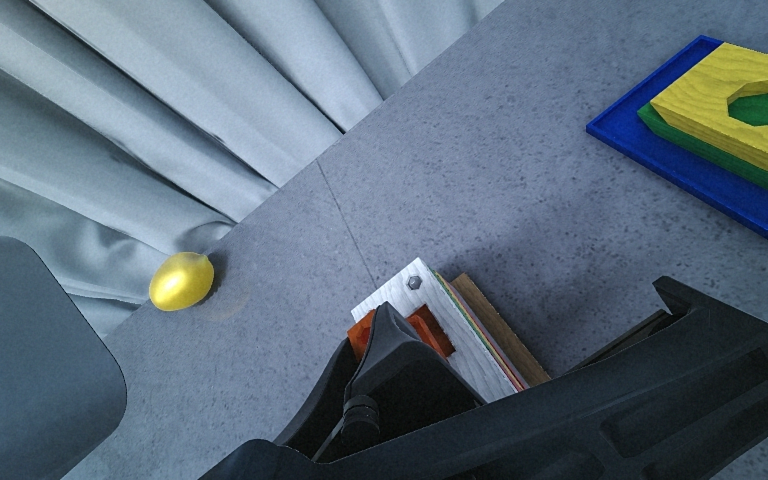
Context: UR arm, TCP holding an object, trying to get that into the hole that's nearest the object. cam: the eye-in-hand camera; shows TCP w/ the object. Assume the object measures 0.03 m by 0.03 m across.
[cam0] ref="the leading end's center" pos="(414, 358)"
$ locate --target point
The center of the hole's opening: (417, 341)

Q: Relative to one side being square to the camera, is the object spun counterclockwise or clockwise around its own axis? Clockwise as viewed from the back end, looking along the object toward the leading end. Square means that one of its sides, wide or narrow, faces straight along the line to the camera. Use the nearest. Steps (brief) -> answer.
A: Across its leading end, its midline runs from (392, 376) to (436, 340)
Square to the camera, that would run from (402, 387) to (425, 331)
So it's rolled about 32° clockwise
Answer: clockwise
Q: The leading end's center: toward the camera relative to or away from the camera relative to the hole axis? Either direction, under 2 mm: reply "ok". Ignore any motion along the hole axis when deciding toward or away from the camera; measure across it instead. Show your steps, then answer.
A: Leading end at (414, 358), hole at (417, 341)
Gap along the axis ≈ 8.9 mm
Pushed straight in, it lands at (420, 360)
Its miss has a component of 7.5 px toward the camera
Scale that way ≈ 1.72 px/mm
Offset = 7.5 / 1.72 = 4.4 mm
Answer: toward
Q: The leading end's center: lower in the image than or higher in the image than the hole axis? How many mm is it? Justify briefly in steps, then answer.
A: Leading end at (414, 358), hole at (417, 341)
Gap along the axis ≈ 8.9 mm
Pushed straight in, it lands at (420, 360)
Its miss has a component of 16.6 px down in the image
Scale that way ≈ 1.92 px/mm
Offset = 16.6 / 1.92 = 8.6 mm
Answer: lower, 8.6 mm
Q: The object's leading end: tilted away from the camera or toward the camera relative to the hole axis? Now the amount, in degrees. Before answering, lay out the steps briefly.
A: If it were straight, the object would be seen about 24° from end-on
It's seen about 34° from end-on
Its back end leans 34 - 24 = 10° away from the camera, so its leading end points toward the camera
Answer: toward, 10 degrees
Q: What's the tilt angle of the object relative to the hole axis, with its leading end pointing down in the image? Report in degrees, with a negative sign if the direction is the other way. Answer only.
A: 7
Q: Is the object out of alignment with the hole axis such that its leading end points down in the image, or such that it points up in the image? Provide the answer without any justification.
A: down
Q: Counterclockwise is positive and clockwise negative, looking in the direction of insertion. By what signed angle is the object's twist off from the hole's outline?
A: +2°
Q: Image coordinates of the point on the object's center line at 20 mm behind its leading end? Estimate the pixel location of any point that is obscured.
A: (392, 347)
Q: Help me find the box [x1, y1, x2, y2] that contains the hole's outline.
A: [382, 301, 456, 385]
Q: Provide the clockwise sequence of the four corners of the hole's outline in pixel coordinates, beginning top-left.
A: (382, 334), (424, 301), (456, 350), (408, 385)
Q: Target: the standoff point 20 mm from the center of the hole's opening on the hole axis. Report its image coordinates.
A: (401, 336)
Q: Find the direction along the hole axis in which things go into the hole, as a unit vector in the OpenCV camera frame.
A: [0.47, 0.38, 0.79]
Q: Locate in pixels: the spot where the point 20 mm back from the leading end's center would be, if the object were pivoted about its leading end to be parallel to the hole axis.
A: (397, 354)
